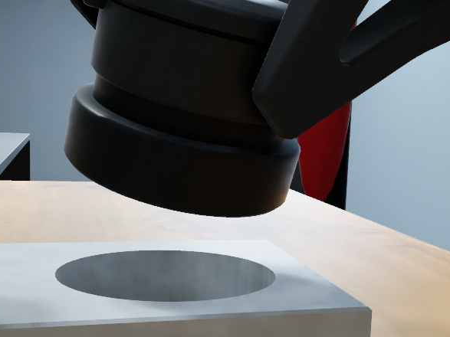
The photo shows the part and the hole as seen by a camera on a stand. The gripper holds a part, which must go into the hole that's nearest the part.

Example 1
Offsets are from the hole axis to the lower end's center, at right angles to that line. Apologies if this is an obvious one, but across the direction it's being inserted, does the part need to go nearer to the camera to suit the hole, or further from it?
further
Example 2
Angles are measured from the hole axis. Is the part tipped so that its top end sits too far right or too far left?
right
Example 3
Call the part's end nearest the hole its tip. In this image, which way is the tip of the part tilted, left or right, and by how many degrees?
Left, 11 degrees
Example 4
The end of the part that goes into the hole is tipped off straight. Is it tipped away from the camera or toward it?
away
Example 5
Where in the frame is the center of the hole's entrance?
[167, 272]
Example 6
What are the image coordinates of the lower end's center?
[177, 172]
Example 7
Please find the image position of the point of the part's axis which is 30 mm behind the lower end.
[211, 21]
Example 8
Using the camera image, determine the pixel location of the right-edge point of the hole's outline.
[276, 272]
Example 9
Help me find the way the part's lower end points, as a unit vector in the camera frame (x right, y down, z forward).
[-0.26, 0.91, 0.34]
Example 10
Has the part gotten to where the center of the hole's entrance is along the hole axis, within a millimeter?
no
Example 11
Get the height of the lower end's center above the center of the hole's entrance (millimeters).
21.5 mm
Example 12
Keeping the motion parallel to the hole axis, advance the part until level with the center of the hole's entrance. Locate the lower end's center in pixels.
[175, 277]
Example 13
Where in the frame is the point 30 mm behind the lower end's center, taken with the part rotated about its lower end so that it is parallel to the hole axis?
[181, 16]
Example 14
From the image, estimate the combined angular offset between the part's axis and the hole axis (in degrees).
17°
